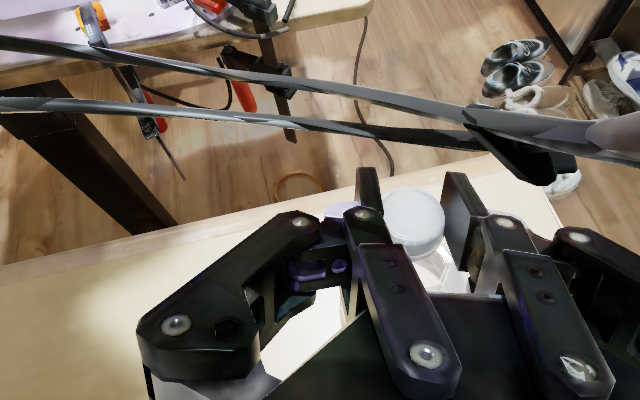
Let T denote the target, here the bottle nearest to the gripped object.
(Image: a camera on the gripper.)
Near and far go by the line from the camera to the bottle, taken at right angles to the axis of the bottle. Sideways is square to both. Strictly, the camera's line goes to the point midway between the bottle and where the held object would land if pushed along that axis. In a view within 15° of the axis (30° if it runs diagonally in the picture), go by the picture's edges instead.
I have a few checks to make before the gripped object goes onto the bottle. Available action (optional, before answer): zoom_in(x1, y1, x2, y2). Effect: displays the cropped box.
zoom_in(330, 160, 500, 330)
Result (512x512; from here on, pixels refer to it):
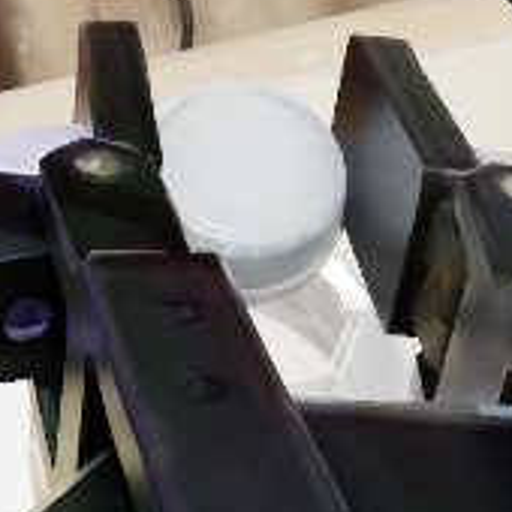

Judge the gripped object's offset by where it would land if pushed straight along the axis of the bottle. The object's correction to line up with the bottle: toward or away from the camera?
Toward

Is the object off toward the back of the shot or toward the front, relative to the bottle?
Toward the back

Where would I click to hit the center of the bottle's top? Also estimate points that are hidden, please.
[266, 307]

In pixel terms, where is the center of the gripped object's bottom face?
[225, 206]

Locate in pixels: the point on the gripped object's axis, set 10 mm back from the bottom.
[239, 166]

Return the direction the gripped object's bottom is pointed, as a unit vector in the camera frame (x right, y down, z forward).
[-0.01, 0.56, 0.83]

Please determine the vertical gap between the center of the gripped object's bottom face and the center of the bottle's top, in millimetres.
4.2 mm

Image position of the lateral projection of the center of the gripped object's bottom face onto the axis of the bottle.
[271, 297]

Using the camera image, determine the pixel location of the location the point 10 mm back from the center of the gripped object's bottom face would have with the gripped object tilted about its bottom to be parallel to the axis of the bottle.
[234, 174]

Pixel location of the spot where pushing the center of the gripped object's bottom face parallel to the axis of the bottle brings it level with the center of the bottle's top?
[222, 218]

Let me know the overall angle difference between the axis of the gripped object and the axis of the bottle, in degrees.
8 degrees
